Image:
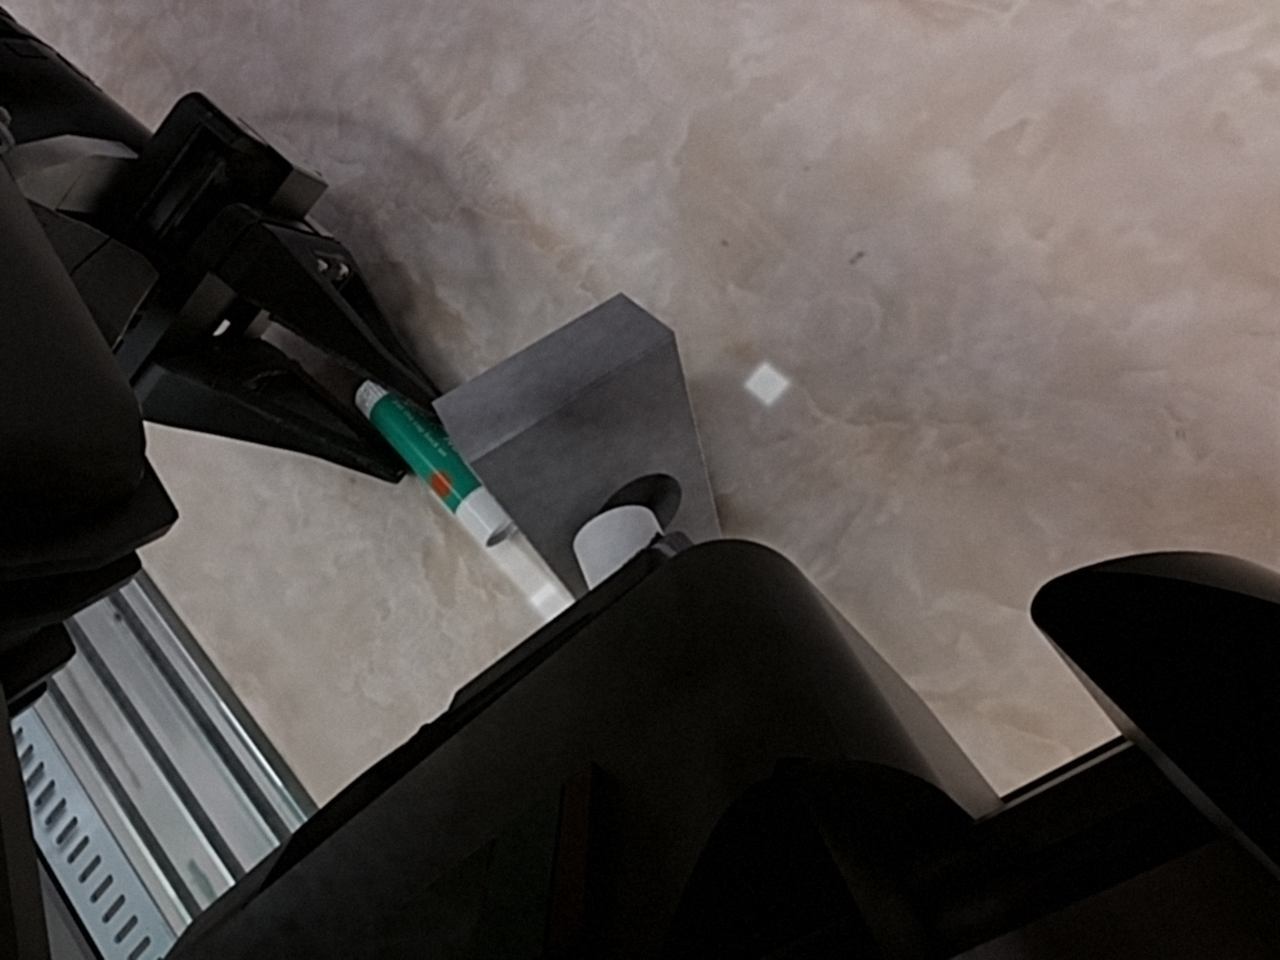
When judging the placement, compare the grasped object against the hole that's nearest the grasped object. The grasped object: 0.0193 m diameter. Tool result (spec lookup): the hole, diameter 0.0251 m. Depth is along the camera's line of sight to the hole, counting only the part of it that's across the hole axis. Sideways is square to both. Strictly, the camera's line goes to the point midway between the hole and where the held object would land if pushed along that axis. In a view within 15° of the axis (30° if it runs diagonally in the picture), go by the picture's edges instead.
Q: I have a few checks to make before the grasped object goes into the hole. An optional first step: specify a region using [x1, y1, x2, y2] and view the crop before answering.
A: [490, 350, 760, 620]
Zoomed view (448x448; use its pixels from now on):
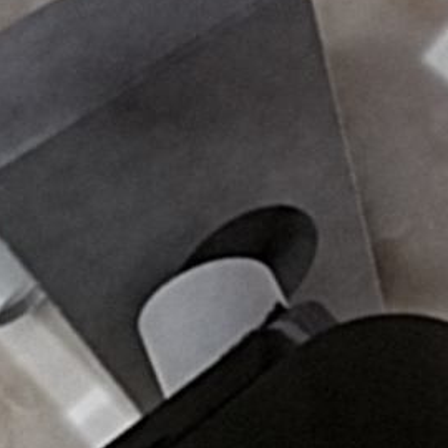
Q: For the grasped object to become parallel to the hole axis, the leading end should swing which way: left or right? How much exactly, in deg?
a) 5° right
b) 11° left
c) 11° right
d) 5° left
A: b
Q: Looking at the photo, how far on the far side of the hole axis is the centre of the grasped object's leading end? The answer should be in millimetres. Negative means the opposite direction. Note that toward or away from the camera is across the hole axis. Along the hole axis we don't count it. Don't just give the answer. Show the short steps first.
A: Leading end at (207, 305), hole at (246, 274)
Gap along the axis ≈ 4.6 mm
Pushed straight in, it lands at (191, 283)
Its miss has a component of 27.1 px to the near side
Scale that way ≈ 4.16 px/mm
Offset = 27.1 / 4.16 = 6.5 mm
Final answer: -6.5
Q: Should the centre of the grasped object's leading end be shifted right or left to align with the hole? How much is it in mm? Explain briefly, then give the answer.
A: Leading end at (207, 305), hole at (246, 274)
Gap along the axis ≈ 4.6 mm
Pushed straight in, it lands at (191, 283)
Its miss has a component of 48.9 px left
Scale that way ≈ 7.05 px/mm
Offset = 48.9 / 7.05 = 6.9 mm
Final answer: 6.9 mm right
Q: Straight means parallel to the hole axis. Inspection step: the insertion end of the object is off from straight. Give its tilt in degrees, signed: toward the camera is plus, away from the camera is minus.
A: 4°
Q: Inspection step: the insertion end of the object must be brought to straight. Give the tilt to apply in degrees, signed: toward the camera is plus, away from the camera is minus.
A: -4°
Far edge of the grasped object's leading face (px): (231, 331)
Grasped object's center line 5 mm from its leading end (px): (220, 335)
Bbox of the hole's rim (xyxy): [169, 204, 318, 339]
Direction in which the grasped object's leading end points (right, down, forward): [-0.38, -0.73, 0.57]
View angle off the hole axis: 55°
